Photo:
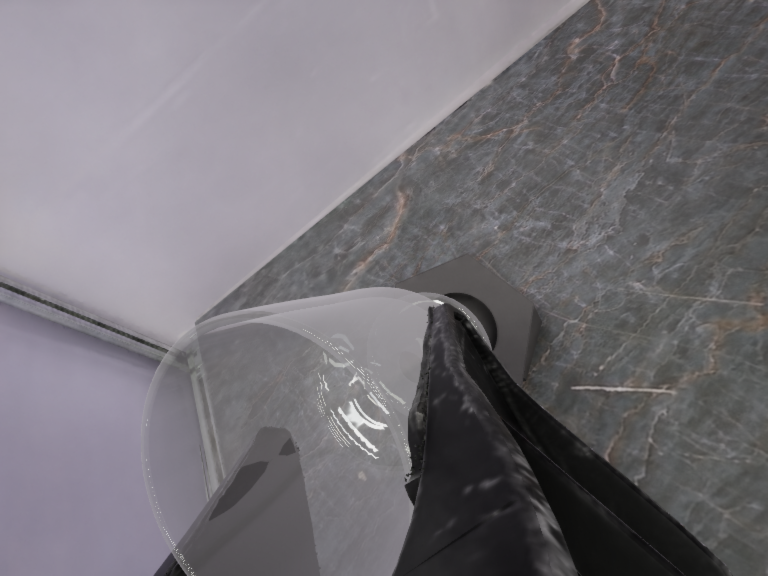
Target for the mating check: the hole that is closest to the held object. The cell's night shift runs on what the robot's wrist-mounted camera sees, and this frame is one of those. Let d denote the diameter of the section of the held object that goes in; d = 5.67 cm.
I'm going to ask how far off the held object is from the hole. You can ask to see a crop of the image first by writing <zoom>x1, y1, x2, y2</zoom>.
<zoom>240, 226, 590, 576</zoom>
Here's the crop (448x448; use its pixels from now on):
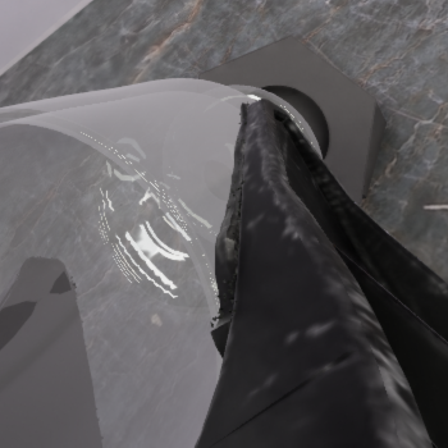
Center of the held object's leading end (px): [240, 167]
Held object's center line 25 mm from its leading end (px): [216, 185]
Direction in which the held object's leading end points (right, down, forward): [0.39, -0.07, 0.92]
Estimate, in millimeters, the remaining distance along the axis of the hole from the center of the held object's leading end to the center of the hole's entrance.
Hard to tell from nearly end-on: probably 137 to 171 mm. A look from the side would settle it.
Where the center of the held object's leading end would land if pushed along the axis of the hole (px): [286, 129]
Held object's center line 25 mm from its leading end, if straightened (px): [225, 180]
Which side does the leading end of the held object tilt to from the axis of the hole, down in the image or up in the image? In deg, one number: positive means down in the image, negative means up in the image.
-4
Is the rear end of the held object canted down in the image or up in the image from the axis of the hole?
Down
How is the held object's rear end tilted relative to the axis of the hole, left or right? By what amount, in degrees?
Left, 7 degrees
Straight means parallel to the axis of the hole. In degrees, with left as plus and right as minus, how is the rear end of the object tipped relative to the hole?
+7°
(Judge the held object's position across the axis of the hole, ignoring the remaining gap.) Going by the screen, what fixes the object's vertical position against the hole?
Bring it lower
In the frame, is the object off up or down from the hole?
up
